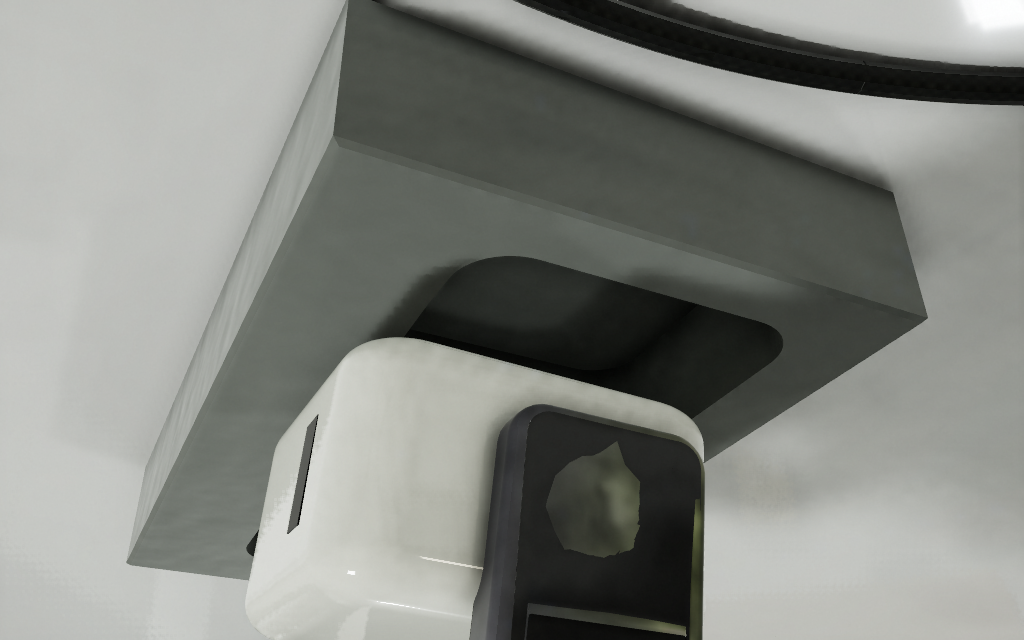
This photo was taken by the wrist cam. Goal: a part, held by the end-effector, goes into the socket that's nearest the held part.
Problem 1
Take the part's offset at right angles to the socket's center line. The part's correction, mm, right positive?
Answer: 11 mm
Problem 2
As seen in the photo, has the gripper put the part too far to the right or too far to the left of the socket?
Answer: It has put it too far to the left.
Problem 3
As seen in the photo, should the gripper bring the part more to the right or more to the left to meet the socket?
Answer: It should bring it more to the right.
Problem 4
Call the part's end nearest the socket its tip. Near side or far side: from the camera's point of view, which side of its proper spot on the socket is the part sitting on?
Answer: Near side
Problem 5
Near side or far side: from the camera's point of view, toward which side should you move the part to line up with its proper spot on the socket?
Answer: Far side
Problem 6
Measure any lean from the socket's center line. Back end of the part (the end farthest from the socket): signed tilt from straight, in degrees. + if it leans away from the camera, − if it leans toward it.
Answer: 5°
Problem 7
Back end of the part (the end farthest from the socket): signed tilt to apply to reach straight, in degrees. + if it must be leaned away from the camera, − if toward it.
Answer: -5°
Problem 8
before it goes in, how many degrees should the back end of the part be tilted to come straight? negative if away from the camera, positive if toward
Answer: +5°
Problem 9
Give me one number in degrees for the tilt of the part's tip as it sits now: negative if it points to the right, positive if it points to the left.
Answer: -5°
